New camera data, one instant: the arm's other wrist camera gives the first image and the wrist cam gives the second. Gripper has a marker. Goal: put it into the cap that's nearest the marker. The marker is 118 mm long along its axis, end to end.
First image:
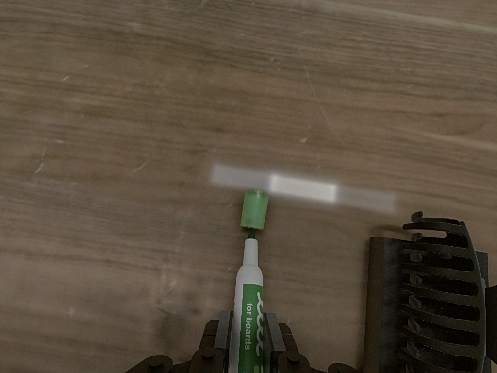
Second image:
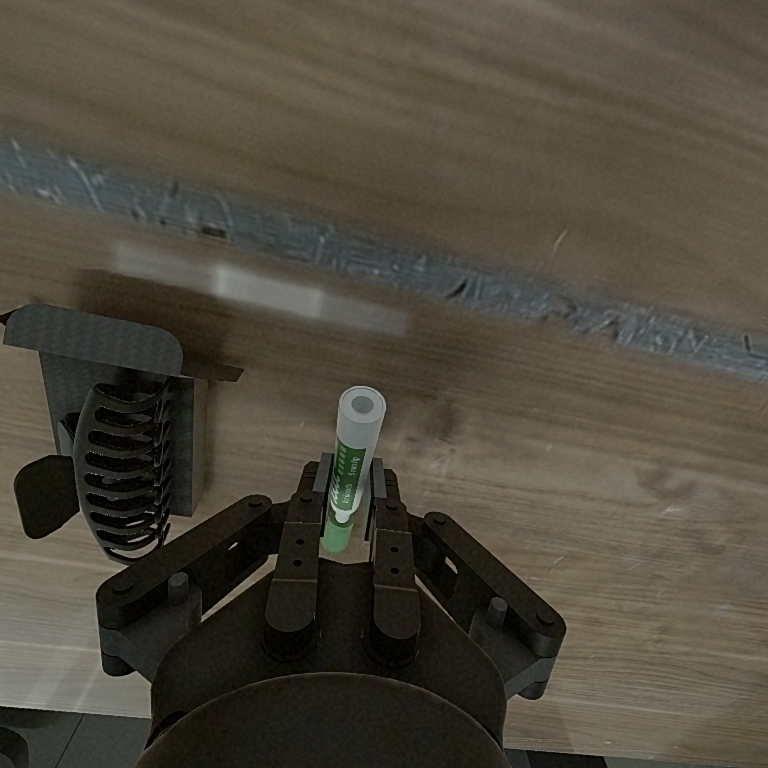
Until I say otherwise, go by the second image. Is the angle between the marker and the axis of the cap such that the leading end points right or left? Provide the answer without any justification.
Right
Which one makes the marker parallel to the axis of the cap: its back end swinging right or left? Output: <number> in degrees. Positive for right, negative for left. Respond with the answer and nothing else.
3
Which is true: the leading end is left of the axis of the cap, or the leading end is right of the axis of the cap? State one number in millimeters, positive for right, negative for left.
-0.3
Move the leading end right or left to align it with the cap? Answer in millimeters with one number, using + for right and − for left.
0.3
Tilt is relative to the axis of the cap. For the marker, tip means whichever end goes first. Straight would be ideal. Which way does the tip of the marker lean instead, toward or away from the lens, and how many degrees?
Away from the lens, 21°
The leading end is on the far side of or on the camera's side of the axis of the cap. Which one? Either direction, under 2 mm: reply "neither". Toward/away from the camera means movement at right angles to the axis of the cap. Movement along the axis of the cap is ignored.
Camera's side
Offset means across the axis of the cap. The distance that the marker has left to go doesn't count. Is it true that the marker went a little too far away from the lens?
No
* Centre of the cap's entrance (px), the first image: (251, 227)
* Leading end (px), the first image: (253, 230)
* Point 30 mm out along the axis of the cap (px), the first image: (244, 272)
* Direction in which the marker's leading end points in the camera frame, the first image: [0.05, -0.85, 0.53]
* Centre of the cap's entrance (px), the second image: (341, 517)
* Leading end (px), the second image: (340, 521)
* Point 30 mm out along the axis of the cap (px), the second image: (352, 482)
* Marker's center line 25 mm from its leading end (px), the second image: (343, 504)
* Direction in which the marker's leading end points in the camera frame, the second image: [-0.15, 0.64, 0.75]
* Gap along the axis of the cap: 2.3 mm
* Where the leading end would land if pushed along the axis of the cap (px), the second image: (339, 524)
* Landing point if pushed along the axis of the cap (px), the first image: (253, 227)
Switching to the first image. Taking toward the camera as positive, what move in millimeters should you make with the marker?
-5.3 mm
